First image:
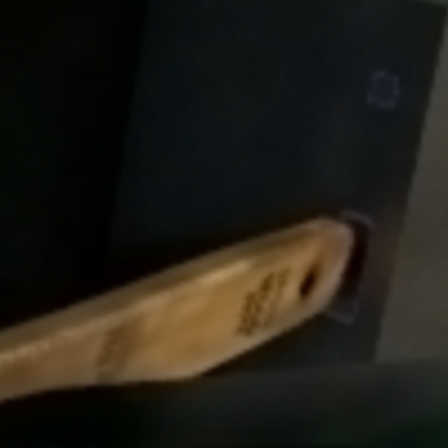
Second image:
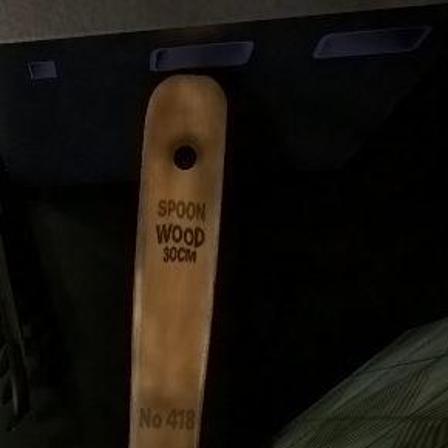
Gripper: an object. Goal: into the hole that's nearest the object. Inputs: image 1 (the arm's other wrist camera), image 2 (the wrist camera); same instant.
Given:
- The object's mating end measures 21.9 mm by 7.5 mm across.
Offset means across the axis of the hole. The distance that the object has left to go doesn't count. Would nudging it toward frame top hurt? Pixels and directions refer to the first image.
Yes

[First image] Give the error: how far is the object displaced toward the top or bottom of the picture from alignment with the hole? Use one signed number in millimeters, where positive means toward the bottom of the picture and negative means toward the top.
-2.6 mm

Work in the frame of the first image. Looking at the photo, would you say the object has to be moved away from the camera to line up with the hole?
Yes

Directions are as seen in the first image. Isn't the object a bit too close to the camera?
Yes

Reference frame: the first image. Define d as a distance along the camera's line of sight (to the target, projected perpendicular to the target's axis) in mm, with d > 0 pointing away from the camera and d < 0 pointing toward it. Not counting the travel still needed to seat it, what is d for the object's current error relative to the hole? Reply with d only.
-1.2

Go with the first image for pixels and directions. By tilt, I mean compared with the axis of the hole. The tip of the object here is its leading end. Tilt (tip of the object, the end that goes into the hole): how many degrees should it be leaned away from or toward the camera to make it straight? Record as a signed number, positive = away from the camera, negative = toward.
-11°

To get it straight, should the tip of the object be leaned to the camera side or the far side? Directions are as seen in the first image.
Lean it 11° to the camera side.

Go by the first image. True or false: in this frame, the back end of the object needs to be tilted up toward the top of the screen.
True

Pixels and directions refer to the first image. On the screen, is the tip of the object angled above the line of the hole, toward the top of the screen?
Yes

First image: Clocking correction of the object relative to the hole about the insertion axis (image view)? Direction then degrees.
CCW 6 deg

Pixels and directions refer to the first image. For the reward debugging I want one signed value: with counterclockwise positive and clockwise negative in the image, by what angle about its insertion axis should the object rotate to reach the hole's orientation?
6°
